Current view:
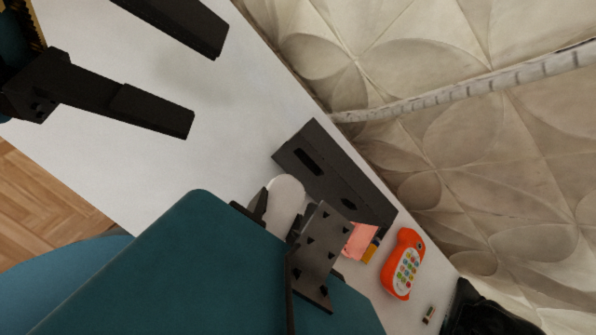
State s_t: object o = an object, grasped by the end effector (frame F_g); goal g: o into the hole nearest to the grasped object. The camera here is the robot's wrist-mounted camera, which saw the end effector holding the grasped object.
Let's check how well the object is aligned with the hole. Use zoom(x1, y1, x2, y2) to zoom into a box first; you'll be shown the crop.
zoom(230, 130, 350, 250)
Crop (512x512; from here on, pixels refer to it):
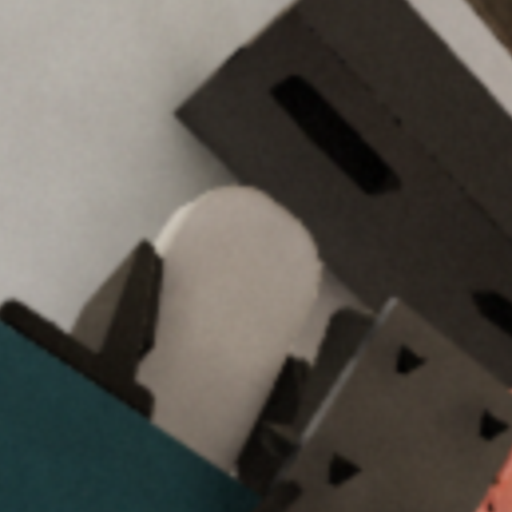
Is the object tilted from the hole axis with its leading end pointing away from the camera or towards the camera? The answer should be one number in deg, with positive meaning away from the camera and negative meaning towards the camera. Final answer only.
+11
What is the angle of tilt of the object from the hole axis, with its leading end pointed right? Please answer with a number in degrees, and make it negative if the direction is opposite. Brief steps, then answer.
Leading end at [268, 213]
50 mm back along its center line: [179, 373]
If it were straight, that would be at [143, 355]
The difference has a component of 37.6 px right
At about 4.05 px/mm, that's 37.6 / 4.05 = 9.3 mm
Its rear end leans asin(9.3 / 50) = 11° that way, so its leading end points left
Answer: -11
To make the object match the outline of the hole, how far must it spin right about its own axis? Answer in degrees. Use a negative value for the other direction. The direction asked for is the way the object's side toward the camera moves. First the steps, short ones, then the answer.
Across its leading end, its midline runs from [237, 189] to [297, 236]
Matched to the hole, that would run from [237, 190] to [298, 235]
So it's rolled about 2° right
Answer: -2
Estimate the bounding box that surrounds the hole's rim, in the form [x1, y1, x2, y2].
[270, 75, 402, 196]
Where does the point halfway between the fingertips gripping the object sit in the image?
[199, 338]
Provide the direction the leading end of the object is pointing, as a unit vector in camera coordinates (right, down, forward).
[0.42, -0.74, 0.53]
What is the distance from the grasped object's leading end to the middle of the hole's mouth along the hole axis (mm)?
30.5
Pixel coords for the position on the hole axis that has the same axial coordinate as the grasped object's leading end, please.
[268, 214]
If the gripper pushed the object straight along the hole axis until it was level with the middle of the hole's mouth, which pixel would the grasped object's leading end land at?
[334, 137]
